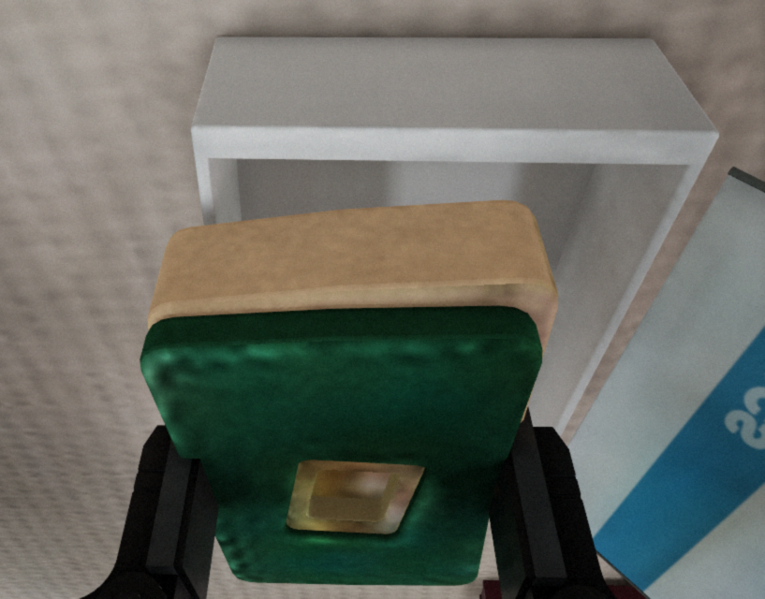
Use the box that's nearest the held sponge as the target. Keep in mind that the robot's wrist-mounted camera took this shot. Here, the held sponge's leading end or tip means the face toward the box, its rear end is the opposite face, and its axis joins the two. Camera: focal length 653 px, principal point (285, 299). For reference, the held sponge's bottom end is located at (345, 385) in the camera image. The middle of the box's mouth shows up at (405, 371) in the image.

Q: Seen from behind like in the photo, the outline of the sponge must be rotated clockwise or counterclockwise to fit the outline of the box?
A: clockwise
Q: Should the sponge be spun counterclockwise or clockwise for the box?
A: Clockwise
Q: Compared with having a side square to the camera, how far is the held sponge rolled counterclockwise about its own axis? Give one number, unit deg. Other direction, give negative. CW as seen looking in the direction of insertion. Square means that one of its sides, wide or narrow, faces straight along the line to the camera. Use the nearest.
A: +2
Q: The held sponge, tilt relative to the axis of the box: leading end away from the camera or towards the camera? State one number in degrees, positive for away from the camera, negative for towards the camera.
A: -1
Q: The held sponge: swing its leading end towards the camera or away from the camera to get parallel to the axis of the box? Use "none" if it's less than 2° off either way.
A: none
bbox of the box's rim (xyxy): [209, 157, 695, 495]
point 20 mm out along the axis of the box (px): (411, 442)
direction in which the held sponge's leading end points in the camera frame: [0.06, -0.74, 0.67]
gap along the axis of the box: 4.7 mm
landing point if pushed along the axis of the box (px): (345, 369)
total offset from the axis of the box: 14.6 mm
